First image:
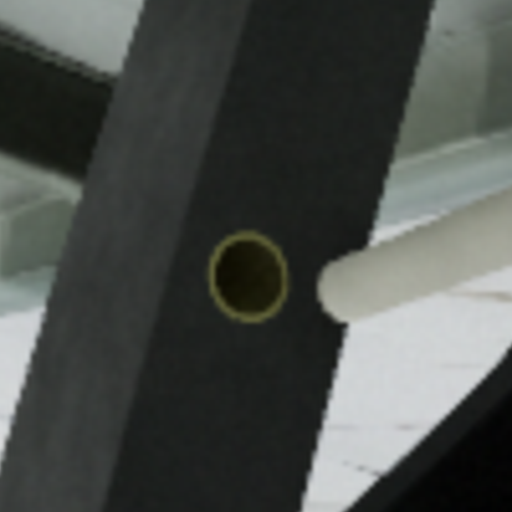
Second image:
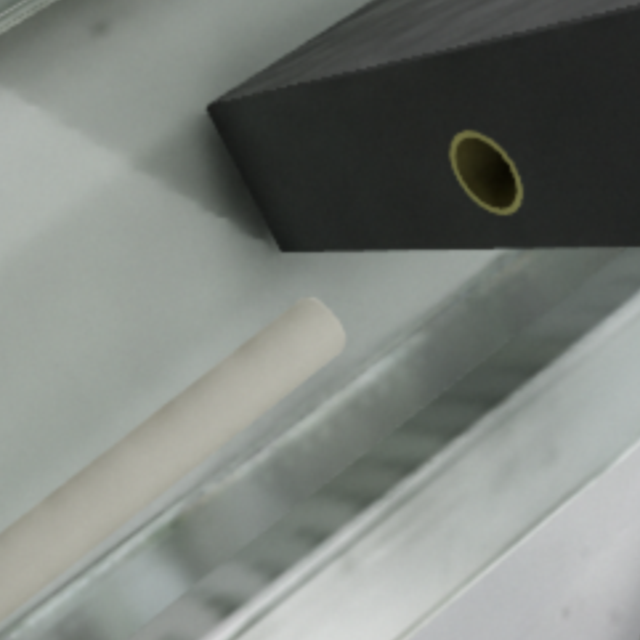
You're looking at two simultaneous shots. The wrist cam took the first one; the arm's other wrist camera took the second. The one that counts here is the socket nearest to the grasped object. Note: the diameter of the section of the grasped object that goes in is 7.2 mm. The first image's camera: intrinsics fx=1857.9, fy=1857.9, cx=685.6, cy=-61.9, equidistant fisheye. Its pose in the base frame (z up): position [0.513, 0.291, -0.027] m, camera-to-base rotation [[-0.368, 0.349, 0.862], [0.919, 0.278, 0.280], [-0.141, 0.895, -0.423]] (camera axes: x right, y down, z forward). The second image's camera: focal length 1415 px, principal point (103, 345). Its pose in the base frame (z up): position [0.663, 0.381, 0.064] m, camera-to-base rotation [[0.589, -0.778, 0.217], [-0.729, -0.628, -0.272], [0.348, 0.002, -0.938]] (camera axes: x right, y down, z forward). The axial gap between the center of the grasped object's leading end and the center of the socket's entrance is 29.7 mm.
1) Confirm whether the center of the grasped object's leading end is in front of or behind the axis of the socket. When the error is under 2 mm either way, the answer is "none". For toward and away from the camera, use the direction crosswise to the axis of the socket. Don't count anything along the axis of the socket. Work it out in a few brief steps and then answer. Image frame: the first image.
The first image: leading end at (345, 291), socket at (248, 277)
The second image: leading end at (326, 321), socket at (485, 173)
Let g be the gap along the axis, d the offset away from the first image's camera, and s the offset downward in the first image
s ≈ 3.8 mm
In the first image it looks 10.1 mm out along the axis: 0.46 g + 0.89 d - 0.02 s = 10.1
In the second image it looks 22.4 mm out along the axis: 0.84 g + 0.11 d - 0.54 s = 22.4
Solving: g = 29.6 mm, d = -3.9 mm
So: in front
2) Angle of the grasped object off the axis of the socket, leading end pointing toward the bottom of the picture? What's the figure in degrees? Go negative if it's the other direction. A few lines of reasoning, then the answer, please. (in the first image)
Leading end at (345, 291)
20 mm back along its center line: (434, 256)
If it were straight, that would be at (442, 274)
The difference has a component of 18.9 px toward the top of the picture
At about 9.83 px/mm, that's 18.9 / 9.83 = 1.9 mm
Its back end leans asin(1.9 / 20) = 5° that way, so its leading end points toward the bottom of the picture
So: +5
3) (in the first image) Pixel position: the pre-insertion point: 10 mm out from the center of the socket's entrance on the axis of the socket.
(286, 269)
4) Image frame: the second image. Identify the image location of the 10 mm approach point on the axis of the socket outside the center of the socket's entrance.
(423, 216)
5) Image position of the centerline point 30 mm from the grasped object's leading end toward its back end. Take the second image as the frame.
(110, 490)
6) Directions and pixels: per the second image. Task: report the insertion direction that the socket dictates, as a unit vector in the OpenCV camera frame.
[0.79, -0.54, 0.29]
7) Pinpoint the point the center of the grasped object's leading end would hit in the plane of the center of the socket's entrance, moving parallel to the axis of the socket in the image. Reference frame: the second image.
(519, 182)
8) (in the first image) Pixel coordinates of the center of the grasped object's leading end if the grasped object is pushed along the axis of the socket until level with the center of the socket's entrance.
(227, 312)
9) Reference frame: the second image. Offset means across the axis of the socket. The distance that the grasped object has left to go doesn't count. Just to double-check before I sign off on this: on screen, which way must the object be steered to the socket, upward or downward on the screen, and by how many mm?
Upward, 3.2 mm
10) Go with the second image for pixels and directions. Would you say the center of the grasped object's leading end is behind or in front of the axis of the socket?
in front
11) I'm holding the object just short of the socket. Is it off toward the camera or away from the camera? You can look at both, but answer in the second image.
It's off toward the camera.
